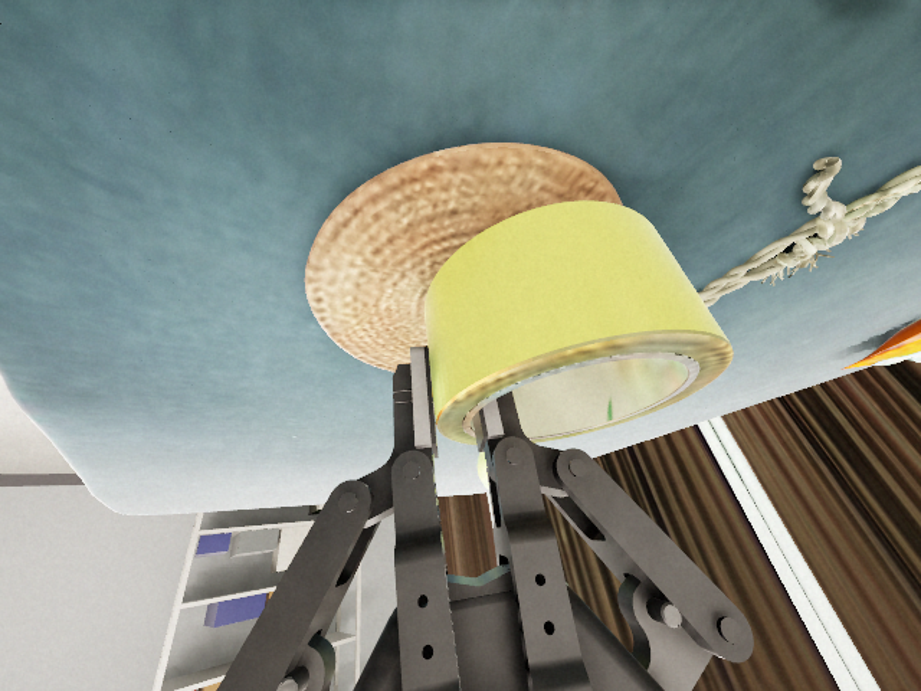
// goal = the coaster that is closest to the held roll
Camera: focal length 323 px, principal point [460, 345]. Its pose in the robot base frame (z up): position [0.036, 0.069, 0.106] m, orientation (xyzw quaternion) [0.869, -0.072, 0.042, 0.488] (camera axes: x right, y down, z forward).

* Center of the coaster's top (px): [474, 308]
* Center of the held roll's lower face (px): [537, 301]
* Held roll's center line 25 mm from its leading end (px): [553, 350]
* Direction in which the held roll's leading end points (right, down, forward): [-0.14, -0.86, 0.50]
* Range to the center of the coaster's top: 16.6 cm
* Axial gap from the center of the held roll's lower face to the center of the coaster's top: 14.5 mm
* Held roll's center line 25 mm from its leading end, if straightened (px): [553, 349]
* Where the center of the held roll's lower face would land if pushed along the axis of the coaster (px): [528, 277]
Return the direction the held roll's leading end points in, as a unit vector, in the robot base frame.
[0.00, 0.03, -1.00]
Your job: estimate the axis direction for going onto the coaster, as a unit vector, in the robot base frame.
[0.00, 0.00, -1.00]
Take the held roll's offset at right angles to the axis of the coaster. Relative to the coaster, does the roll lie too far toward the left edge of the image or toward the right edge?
It lies too far toward the right edge.
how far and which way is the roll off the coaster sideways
29.0 mm right
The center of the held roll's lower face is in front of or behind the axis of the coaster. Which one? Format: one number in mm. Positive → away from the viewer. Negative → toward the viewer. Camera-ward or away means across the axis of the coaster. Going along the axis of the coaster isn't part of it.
-10.8
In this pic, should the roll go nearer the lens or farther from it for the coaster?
Farther
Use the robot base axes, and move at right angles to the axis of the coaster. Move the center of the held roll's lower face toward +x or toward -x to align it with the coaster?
-x
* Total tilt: 1.5°
